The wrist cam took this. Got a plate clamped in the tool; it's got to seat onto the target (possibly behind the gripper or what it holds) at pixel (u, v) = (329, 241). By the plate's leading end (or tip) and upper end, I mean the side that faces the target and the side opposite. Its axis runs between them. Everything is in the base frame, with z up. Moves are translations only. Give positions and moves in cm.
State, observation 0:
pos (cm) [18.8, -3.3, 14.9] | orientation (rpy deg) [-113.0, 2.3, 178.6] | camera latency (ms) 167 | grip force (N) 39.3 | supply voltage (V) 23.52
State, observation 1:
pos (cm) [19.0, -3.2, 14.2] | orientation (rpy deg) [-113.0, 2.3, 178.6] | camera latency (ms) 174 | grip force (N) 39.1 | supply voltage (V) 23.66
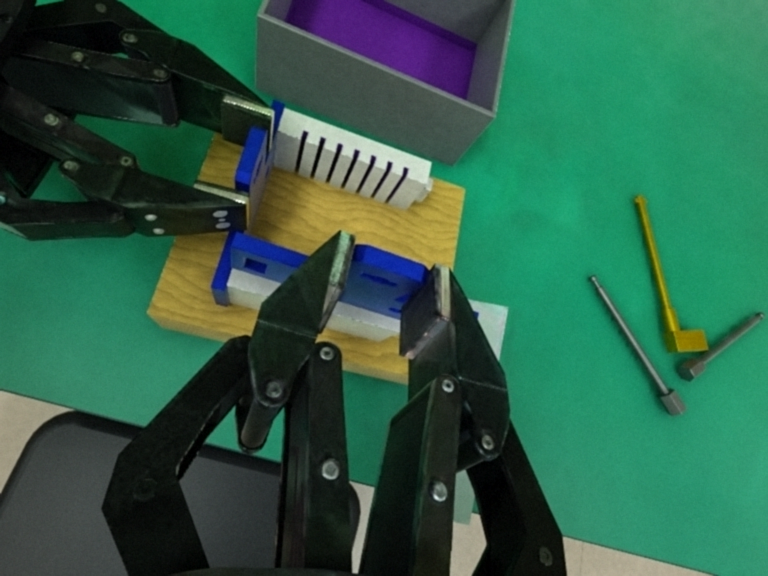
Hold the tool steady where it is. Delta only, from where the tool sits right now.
[0.0, 0.0, 0.0]
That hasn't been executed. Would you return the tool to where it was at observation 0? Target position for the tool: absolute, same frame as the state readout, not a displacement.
[18.8, -3.3, 14.9]
